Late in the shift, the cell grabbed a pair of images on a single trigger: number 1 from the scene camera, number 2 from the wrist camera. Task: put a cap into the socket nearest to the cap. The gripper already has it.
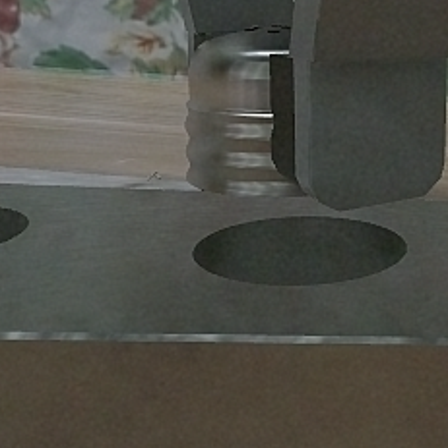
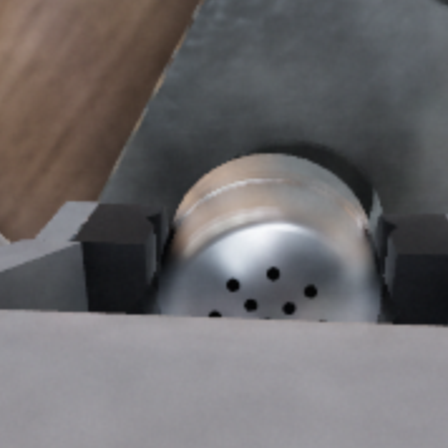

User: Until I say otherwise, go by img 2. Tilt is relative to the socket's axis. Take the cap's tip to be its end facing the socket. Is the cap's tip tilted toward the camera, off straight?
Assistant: No.
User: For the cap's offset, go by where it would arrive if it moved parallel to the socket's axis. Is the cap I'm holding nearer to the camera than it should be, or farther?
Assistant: It's nearer than it should be.
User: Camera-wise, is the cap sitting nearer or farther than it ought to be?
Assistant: nearer
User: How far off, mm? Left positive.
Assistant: 3 mm
